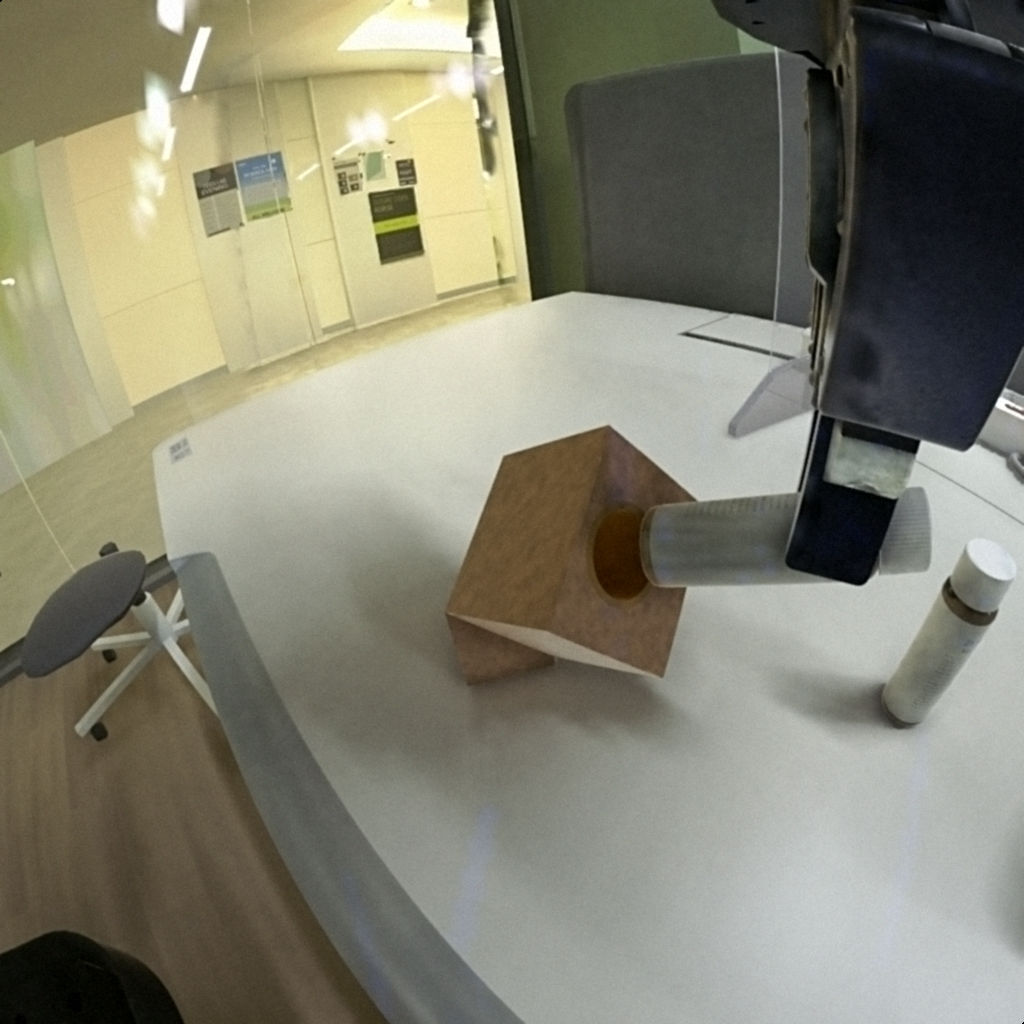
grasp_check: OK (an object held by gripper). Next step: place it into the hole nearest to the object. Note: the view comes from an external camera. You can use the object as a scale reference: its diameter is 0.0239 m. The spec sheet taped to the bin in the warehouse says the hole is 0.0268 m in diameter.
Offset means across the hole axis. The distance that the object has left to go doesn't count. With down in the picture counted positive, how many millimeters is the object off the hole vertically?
-2.3 mm
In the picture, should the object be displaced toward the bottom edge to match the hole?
Yes
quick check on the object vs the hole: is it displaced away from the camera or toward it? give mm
away from the camera, 5.9 mm
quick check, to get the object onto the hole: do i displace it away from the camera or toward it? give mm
toward the camera, 5.9 mm
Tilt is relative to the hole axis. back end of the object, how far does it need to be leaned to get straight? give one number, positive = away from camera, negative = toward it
-16°
